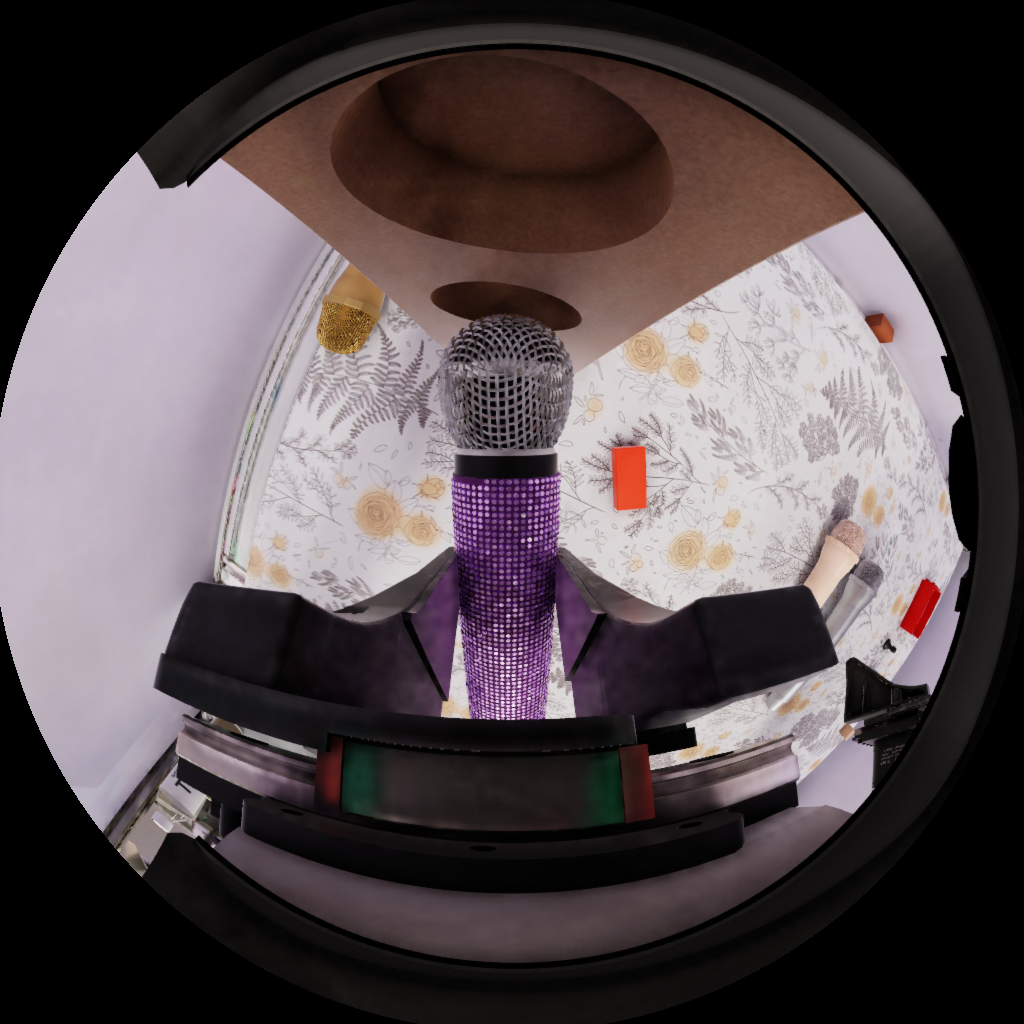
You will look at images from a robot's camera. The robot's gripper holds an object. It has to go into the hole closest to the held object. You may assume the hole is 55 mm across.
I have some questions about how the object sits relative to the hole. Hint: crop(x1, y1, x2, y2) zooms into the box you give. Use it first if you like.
crop(170, 160, 740, 730)
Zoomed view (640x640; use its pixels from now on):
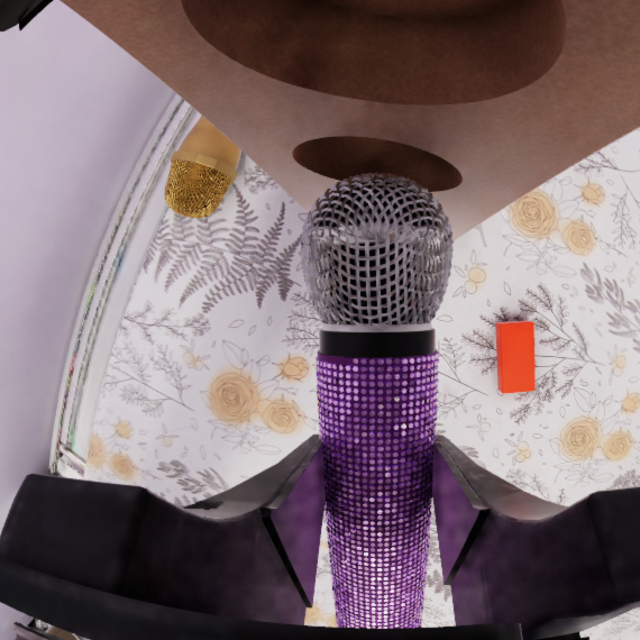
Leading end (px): (377, 176)
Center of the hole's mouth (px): (377, 168)
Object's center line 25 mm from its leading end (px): (376, 246)
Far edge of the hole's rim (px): (373, 187)
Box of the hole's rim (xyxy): [292, 136, 462, 191]
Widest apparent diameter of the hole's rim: 172 px
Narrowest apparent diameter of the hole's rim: 49 px
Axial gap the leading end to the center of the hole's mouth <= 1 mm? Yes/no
Yes
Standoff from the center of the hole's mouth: 0.7 mm
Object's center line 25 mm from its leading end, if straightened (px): (364, 245)
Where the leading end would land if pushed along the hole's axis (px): (377, 174)
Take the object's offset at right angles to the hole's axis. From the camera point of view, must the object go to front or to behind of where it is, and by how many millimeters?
To front, 7.8 mm
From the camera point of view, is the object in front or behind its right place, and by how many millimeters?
Behind, 7.8 mm
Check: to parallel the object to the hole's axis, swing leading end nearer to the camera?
Yes
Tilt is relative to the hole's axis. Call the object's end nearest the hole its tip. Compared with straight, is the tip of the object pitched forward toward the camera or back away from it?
The tip is pitched back away from the camera.
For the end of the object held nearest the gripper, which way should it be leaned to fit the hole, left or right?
left
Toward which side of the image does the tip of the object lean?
Left
